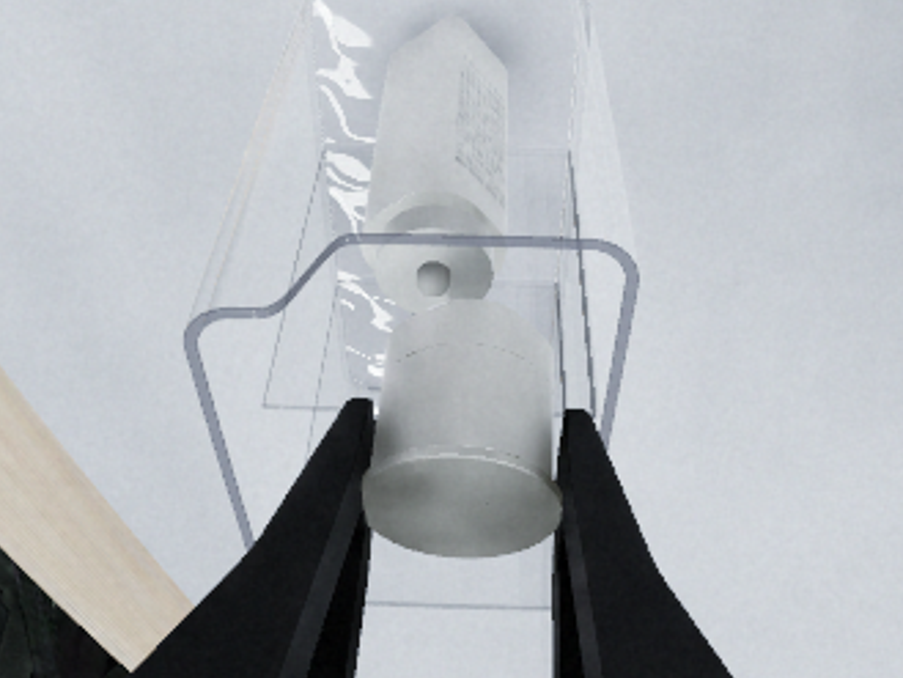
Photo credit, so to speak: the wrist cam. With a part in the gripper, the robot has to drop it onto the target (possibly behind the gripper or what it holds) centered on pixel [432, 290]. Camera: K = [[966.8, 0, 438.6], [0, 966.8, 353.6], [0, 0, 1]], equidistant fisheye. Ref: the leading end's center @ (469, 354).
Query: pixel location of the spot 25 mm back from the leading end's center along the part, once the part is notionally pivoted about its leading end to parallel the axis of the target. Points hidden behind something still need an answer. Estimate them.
(463, 497)
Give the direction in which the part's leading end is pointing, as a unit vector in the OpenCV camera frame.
[0.07, -0.78, 0.63]
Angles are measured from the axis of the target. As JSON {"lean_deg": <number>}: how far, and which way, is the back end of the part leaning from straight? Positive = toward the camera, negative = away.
{"lean_deg": -4.4}
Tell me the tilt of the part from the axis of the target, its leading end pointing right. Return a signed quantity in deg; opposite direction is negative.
1.0
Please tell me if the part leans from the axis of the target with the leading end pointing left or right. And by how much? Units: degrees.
right, 1.0°
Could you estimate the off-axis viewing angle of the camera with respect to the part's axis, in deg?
51.2°
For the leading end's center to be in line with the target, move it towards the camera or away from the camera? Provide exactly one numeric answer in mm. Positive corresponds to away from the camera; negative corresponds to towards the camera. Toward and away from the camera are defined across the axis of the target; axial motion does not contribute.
2
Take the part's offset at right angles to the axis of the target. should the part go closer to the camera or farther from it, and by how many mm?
farther from the camera, 2 mm
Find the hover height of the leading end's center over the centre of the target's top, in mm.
16 mm
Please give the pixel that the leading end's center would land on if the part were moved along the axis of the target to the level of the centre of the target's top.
(472, 282)
